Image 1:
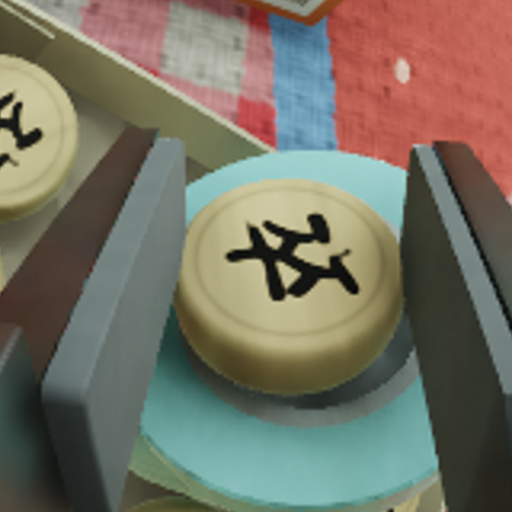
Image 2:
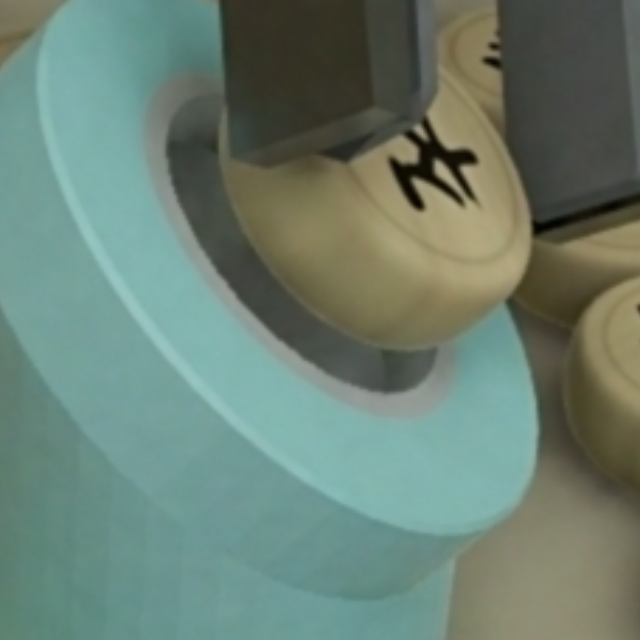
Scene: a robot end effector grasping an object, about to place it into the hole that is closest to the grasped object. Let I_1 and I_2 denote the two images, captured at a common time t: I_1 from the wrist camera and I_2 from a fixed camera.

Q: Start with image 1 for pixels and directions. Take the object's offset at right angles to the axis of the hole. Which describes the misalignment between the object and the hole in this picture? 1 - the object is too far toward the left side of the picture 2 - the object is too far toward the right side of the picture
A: 1

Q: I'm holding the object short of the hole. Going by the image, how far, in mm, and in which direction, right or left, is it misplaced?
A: 2.9 mm, left

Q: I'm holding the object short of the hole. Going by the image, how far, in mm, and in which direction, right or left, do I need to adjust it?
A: 2.9 mm, right

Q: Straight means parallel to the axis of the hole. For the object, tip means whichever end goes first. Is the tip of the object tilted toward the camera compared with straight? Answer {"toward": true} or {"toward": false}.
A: {"toward": true}

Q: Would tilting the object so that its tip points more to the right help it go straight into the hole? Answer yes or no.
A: yes

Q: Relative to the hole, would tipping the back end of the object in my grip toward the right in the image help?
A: No

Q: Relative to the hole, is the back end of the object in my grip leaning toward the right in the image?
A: Yes

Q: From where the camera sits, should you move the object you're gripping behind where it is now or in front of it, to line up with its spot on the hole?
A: Behind

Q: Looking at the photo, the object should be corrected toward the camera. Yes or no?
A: No
